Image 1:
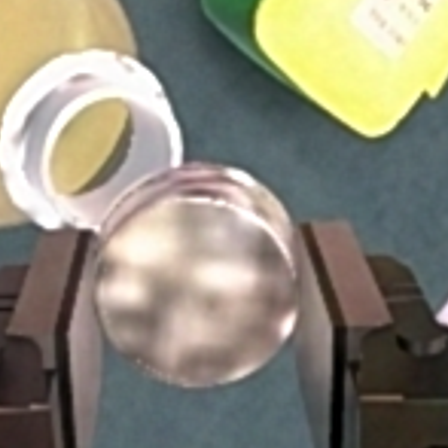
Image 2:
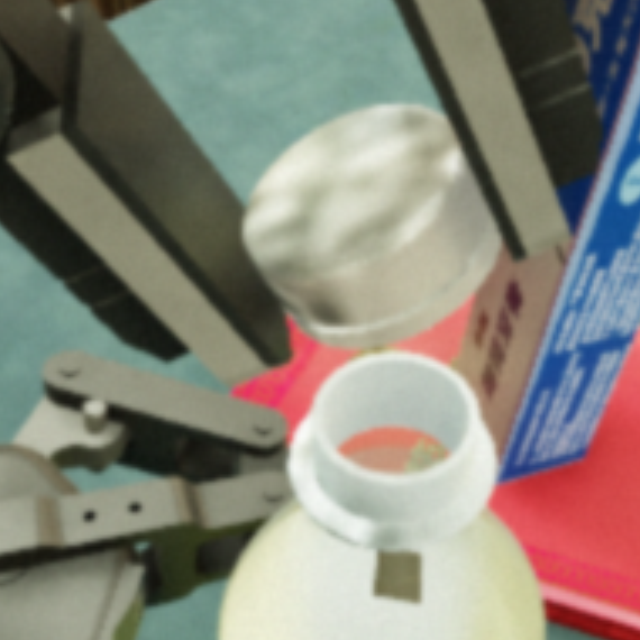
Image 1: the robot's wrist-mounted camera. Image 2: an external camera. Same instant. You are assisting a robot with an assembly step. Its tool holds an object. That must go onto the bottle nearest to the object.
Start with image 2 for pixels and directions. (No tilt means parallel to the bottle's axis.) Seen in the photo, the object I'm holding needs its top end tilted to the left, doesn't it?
No
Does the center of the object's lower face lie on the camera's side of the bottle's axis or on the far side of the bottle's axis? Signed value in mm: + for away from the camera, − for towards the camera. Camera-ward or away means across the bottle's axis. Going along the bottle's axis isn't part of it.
-4.7
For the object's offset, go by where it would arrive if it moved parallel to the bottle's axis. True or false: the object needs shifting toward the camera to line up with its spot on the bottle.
False
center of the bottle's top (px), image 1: (113, 161)
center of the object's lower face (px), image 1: (196, 261)
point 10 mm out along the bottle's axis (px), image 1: (138, 178)
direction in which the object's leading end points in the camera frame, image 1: [-0.01, -0.30, 0.96]
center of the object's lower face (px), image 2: (393, 255)
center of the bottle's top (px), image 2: (396, 412)
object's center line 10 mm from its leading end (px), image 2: (356, 196)
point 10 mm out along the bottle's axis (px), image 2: (399, 367)
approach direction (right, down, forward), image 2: [-0.11, 0.70, 0.71]
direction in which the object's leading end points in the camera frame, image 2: [0.34, 0.61, 0.71]
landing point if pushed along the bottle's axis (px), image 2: (382, 437)
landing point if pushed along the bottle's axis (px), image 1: (98, 188)
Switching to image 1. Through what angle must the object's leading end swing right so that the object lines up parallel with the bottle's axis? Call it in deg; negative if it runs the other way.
-26
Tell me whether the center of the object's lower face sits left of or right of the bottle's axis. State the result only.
left
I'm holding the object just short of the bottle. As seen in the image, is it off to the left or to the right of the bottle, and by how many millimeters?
To the left, 2.7 mm
